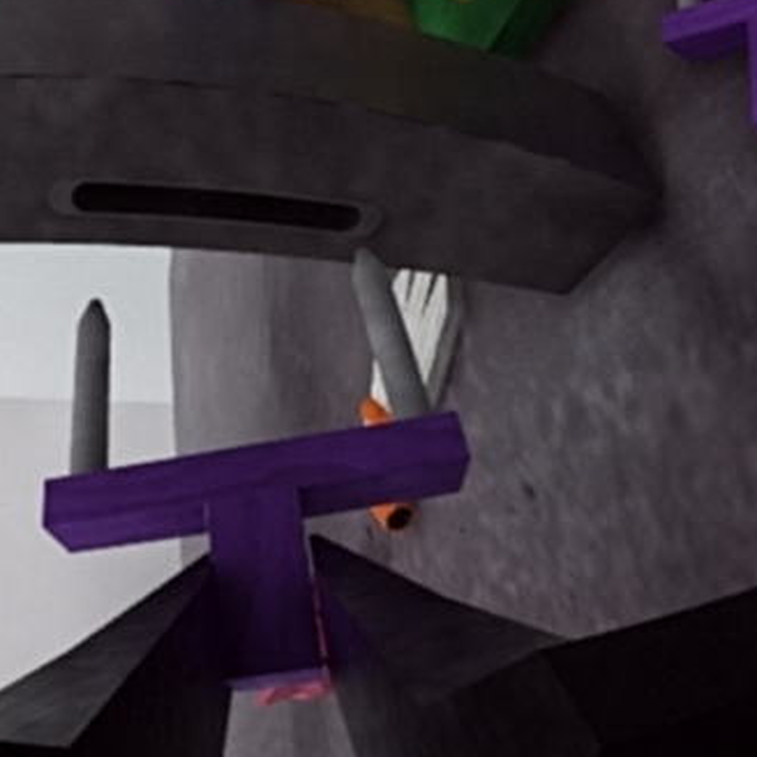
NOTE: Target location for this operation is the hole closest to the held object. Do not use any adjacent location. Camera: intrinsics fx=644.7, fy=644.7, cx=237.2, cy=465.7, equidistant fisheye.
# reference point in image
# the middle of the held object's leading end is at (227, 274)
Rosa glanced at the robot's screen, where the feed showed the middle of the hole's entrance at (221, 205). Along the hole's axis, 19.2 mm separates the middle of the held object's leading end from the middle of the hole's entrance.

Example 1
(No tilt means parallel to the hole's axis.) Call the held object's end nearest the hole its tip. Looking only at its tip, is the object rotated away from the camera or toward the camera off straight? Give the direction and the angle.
Away from the camera, 8°

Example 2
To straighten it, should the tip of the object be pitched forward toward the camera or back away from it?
The tip should be pitched forward toward the camera.

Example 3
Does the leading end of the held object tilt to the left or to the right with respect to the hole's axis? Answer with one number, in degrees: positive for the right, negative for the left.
-1

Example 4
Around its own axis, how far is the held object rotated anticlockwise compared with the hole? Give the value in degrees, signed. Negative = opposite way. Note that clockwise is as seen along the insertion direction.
+21

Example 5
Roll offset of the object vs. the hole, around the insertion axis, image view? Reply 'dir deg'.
ccw 21

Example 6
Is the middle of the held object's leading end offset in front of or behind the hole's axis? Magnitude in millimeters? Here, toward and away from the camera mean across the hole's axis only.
1 mm behind

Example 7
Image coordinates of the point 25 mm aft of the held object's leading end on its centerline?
(239, 370)

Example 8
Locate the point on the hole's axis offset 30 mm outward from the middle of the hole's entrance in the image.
(232, 315)

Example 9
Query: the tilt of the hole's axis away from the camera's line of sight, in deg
46

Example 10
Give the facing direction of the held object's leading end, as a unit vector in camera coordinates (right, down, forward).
[-0.10, -0.87, 0.48]

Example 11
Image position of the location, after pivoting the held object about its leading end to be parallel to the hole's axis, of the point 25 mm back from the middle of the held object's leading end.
(236, 381)

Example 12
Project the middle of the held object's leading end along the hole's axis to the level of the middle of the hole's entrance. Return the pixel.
(220, 207)

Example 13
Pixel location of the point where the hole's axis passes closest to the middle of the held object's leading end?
(228, 272)
